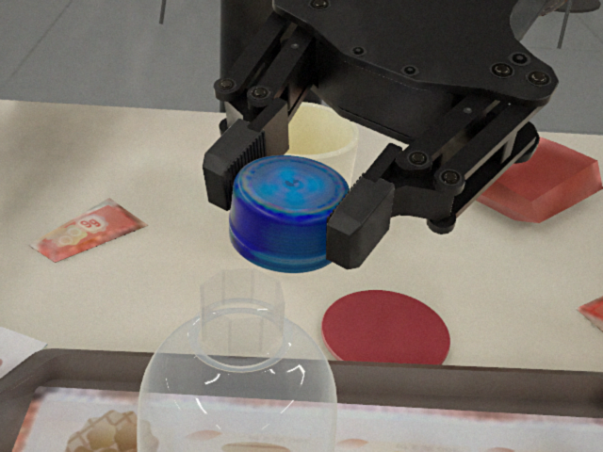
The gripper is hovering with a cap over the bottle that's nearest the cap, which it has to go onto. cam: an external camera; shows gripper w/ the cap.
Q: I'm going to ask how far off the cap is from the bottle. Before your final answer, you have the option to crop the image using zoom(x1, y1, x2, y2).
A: zoom(150, 110, 430, 390)
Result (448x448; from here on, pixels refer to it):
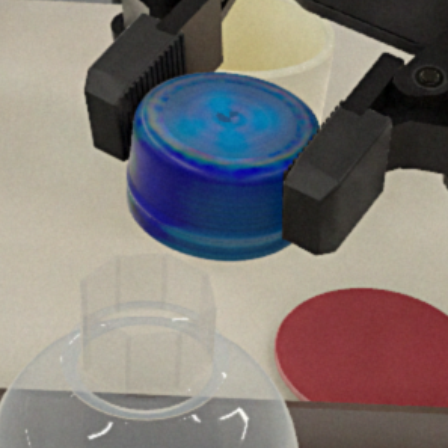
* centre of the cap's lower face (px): (218, 202)
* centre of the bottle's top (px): (147, 294)
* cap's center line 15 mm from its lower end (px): (228, 129)
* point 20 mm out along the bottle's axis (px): (149, 206)
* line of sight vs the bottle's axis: 50.4 degrees
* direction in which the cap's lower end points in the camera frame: [-0.12, 0.79, 0.60]
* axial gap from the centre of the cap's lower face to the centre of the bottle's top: 25 mm
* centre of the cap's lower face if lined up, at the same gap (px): (150, 181)
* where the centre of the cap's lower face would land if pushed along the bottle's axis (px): (210, 315)
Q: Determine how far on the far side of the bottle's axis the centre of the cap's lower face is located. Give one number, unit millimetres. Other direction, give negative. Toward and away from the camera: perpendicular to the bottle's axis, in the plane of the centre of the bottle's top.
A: -5
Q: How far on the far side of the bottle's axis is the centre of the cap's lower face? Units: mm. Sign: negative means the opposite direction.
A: -5
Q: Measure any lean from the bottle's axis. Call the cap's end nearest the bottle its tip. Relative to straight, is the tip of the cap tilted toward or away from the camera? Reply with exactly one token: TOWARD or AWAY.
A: AWAY
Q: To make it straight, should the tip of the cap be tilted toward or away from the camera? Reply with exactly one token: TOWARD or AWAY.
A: TOWARD
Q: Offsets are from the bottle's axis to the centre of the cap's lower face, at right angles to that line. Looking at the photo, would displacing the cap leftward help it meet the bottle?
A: Yes
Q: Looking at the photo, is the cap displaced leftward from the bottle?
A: No
